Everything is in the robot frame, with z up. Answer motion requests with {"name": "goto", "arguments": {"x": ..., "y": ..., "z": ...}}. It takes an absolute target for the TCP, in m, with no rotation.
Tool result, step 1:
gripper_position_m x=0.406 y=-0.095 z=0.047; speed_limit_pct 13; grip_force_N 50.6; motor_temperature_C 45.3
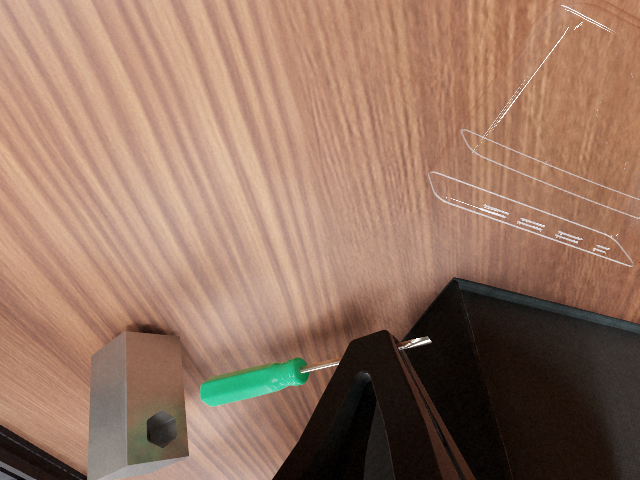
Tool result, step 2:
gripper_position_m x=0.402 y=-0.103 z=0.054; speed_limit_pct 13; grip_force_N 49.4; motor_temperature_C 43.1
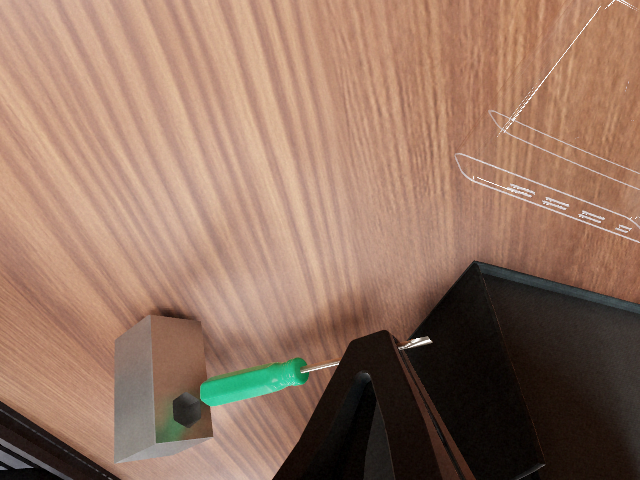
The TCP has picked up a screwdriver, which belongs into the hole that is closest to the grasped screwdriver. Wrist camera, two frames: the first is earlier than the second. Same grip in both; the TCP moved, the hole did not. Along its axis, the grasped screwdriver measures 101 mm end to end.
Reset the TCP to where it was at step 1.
{"name": "goto", "arguments": {"x": 0.406, "y": -0.095, "z": 0.047}}

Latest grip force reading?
49.4 N
